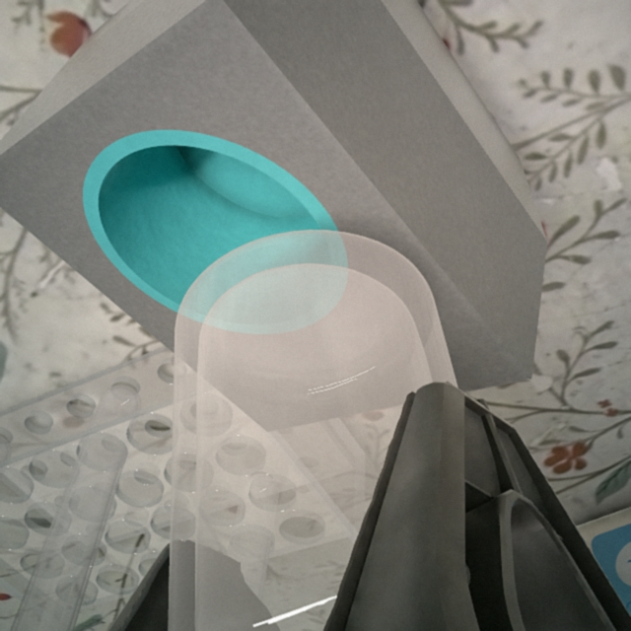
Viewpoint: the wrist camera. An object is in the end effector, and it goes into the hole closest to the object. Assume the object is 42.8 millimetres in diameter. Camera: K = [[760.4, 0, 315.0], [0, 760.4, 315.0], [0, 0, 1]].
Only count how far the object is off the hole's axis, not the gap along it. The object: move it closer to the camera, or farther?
Farther
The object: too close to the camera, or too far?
Too close
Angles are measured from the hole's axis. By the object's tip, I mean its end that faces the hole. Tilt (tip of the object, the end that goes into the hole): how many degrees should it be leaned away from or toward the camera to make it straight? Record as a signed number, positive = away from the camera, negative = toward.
-8°
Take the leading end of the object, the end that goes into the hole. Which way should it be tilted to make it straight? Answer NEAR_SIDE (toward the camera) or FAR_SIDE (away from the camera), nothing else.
NEAR_SIDE
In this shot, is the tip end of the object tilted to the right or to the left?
It's tilted to the left.
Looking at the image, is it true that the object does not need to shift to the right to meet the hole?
Yes
